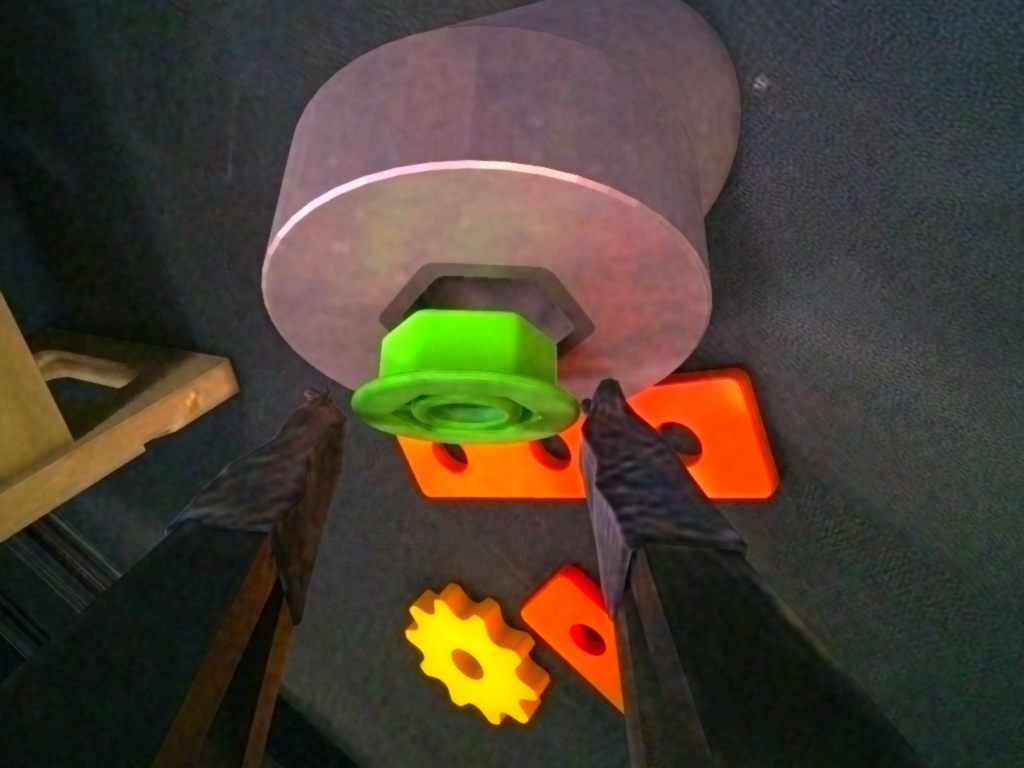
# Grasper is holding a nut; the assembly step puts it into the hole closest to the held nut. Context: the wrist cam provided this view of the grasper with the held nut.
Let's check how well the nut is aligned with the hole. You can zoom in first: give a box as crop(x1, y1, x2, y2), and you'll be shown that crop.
crop(280, 20, 680, 420)
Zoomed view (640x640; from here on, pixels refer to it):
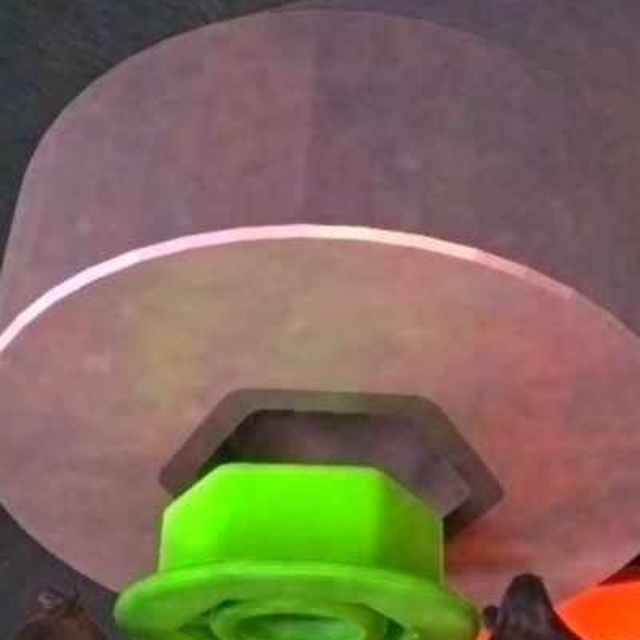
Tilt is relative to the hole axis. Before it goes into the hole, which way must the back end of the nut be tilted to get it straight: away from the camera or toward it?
The back end must be tilted 11° toward the camera.
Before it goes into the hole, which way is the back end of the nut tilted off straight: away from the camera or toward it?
The back end is tilted 11° away from the camera.
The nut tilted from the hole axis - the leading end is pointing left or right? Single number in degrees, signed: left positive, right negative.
1
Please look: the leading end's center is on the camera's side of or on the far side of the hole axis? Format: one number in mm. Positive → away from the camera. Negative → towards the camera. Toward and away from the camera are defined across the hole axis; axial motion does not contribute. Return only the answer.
-1.7
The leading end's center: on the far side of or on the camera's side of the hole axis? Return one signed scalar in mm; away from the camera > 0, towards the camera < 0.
-1.7
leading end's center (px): (303, 513)
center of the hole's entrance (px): (331, 487)
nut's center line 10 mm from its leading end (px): (299, 610)
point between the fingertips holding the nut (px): (298, 604)
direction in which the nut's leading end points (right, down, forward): [0.02, -0.95, 0.32]
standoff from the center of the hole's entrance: 4.4 mm
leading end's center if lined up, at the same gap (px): (329, 524)
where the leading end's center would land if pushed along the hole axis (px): (306, 476)
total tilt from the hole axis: 11°
